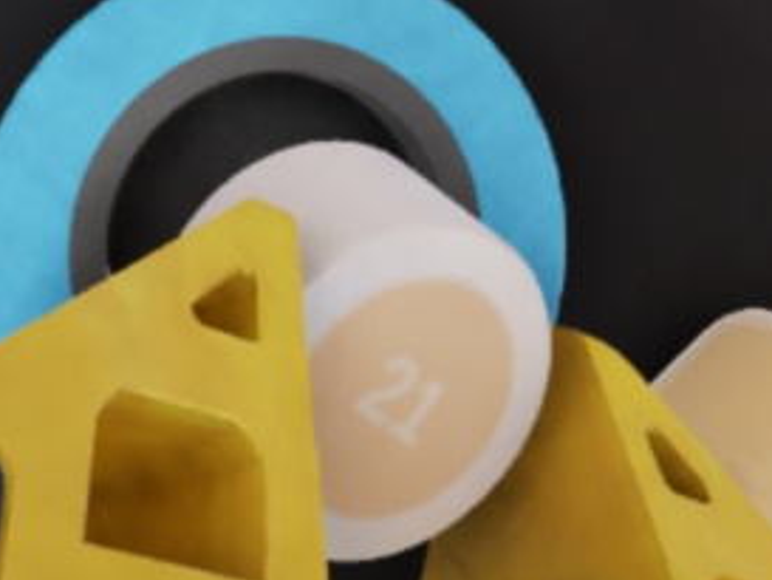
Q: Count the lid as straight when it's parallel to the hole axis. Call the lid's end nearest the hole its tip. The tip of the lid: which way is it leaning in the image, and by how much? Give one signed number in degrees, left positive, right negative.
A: 16°
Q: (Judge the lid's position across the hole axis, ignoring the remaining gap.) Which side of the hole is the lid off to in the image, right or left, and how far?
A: Right, 0.8 mm
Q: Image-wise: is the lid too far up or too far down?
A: Too far down
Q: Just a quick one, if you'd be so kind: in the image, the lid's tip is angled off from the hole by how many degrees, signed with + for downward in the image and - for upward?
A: -18°
